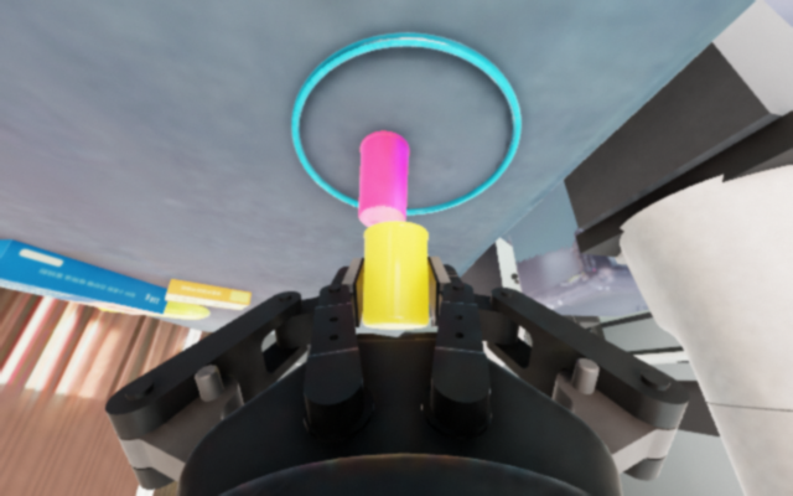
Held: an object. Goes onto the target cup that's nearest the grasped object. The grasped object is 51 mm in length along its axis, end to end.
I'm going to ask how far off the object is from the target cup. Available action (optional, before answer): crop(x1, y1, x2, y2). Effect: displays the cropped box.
crop(310, 190, 480, 360)
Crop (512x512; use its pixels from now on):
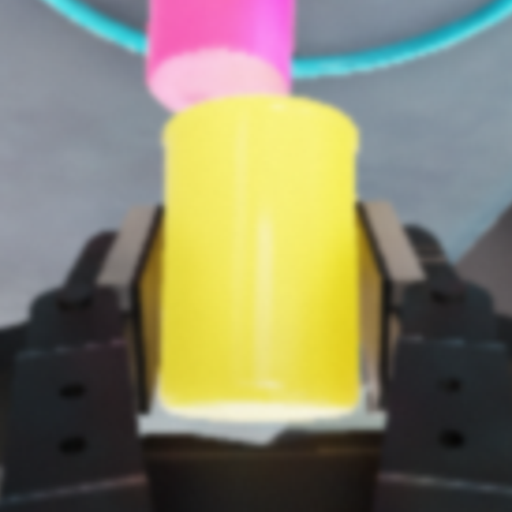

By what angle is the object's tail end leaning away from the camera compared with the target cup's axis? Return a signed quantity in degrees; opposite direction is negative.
4

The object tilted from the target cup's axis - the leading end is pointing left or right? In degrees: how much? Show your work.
Leading end at [260, 137]
50 mm back along its center line: [259, 404]
If it were straight, that would be at [257, 402]
The difference has a component of 2.6 px right
At about 5.89 px/mm, that's 2.6 / 5.89 = 0.4 mm
Its tail end leans asin(0.4 / 50) = 0° that way
Final answer: 0 degrees

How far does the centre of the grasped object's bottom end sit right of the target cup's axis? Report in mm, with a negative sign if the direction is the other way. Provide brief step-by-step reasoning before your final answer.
Leading end at [260, 137], target cup at [218, 91]
Gap along the axis ≈ 9.4 mm
Pushed straight on, it lands at [261, 95]
Its miss has a component of 42.2 px right
Scale that way ≈ 5.07 px/mm
Offset = 42.2 / 5.07 = 8.3 mm
Final answer: 8.3

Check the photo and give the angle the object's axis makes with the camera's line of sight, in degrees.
66 degrees

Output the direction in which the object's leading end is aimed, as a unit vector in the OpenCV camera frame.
[0.00, -0.93, 0.36]

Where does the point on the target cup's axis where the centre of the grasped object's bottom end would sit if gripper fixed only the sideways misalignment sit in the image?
[217, 133]
